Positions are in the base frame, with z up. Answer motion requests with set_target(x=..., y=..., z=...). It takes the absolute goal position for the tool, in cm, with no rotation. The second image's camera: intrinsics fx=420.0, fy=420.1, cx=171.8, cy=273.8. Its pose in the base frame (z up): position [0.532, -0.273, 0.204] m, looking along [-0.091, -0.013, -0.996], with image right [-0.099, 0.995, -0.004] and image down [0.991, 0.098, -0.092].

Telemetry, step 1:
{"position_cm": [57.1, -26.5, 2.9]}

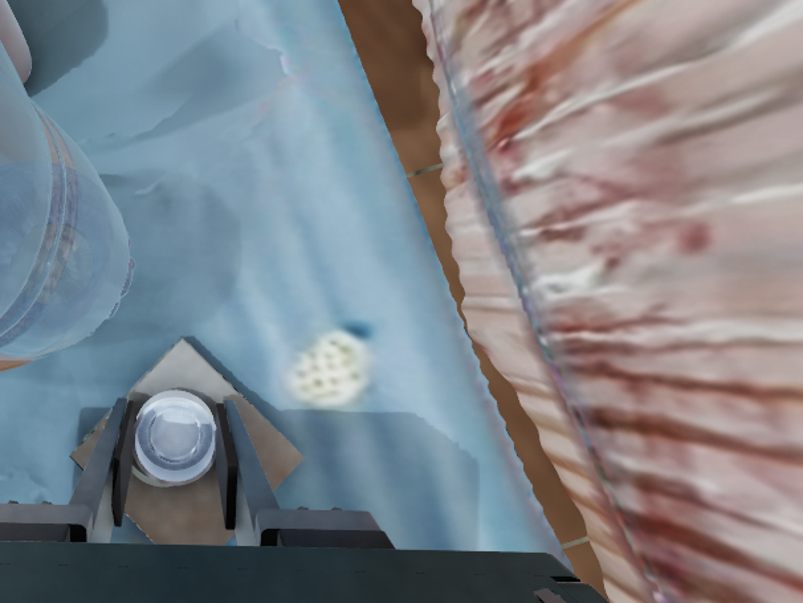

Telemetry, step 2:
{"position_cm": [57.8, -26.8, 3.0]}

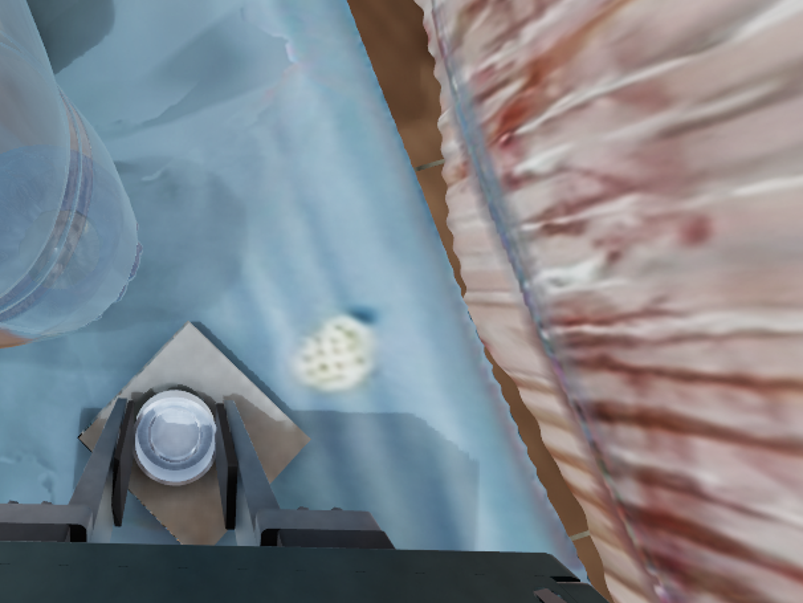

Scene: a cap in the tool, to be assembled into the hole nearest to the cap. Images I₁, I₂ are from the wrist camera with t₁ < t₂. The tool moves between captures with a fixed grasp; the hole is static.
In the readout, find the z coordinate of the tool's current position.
3.0 cm

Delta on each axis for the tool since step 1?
[0.7, -0.3, 0.1]
